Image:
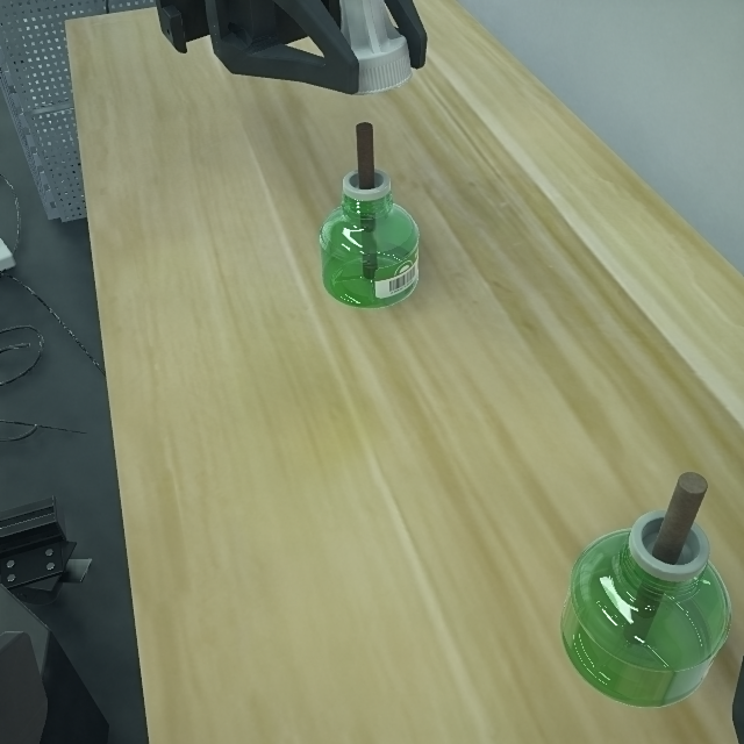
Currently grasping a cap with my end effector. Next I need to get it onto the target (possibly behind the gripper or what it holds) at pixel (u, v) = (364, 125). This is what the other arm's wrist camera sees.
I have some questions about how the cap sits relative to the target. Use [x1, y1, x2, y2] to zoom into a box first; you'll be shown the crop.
[280, 0, 500, 220]
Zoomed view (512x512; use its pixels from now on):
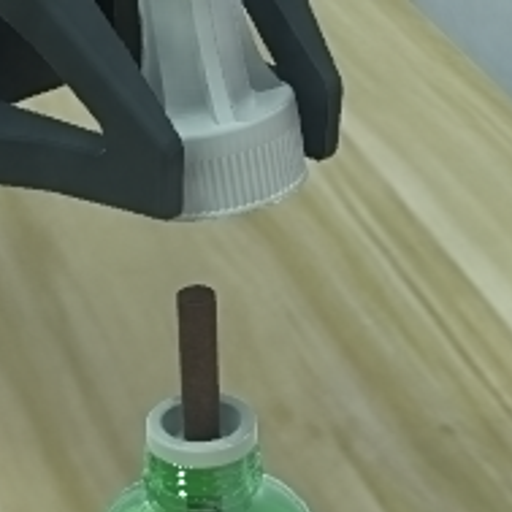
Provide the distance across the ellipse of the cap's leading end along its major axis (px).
176
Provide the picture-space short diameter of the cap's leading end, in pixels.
58
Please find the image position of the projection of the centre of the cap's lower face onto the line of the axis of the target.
[190, 167]
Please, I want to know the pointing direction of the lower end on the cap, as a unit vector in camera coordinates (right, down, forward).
[0.18, 0.78, 0.60]
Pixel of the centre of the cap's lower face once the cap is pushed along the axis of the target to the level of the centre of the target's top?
[225, 316]
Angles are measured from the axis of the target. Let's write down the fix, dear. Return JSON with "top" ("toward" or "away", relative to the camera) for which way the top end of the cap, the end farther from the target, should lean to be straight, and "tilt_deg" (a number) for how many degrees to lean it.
{"top": "toward", "tilt_deg": 7}
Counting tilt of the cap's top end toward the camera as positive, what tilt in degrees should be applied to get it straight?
7°
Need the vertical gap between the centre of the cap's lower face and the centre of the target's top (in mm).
23.5
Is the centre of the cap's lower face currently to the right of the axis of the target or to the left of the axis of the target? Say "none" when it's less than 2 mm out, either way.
Right
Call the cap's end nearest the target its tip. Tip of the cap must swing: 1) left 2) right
1
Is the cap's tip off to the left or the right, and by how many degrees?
The right, 8°
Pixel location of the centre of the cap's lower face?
[222, 188]
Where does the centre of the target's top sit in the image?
[196, 293]
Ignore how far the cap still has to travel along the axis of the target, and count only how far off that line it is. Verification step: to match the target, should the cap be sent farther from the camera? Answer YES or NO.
YES
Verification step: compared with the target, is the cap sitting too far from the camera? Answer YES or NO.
NO
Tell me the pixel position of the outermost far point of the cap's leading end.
[221, 160]
